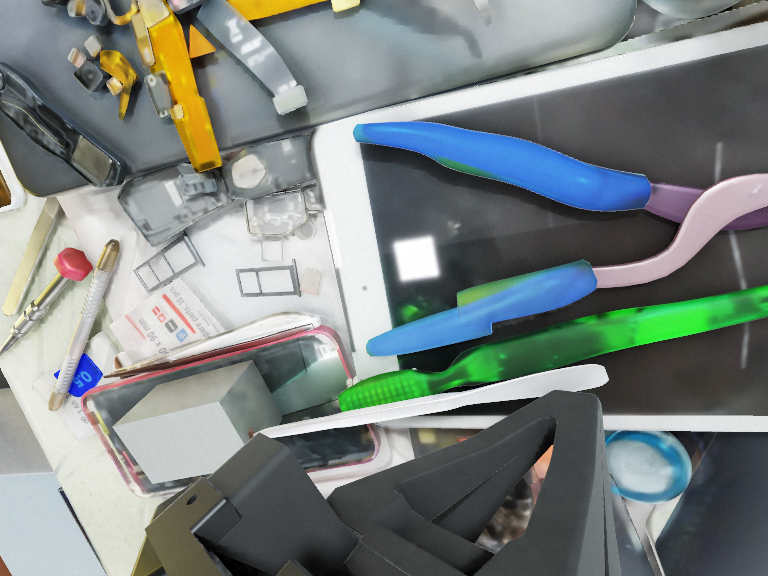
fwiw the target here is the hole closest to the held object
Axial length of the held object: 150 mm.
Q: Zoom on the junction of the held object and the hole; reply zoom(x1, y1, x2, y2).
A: zoom(210, 380, 310, 480)
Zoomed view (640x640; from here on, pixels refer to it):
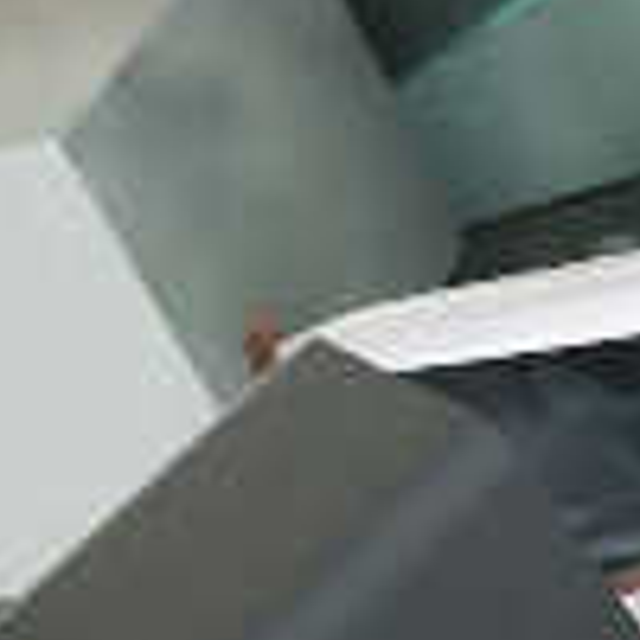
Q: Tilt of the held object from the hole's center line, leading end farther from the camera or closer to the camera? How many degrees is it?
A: farther, 11 degrees
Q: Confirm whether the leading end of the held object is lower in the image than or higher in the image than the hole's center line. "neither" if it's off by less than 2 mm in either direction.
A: neither
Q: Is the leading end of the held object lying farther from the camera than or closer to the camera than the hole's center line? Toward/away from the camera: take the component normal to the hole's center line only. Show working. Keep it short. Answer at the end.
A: Leading end at (277, 357), hole at (276, 363)
Gap along the axis ≈ 2.1 mm
Pushed straight in, it lands at (252, 362)
Its miss has a component of 24.2 px closer to the camera
Scale that way ≈ 8.82 px/mm
Offset = 24.2 / 8.82 = 2.7 mm
Final answer: closer
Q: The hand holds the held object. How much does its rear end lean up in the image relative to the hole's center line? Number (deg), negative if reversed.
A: -1
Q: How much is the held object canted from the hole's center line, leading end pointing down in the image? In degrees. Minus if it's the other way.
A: -1
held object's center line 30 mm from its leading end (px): (593, 300)
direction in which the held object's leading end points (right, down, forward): [-0.84, 0.28, 0.46]
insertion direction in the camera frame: [-0.92, 0.27, 0.29]
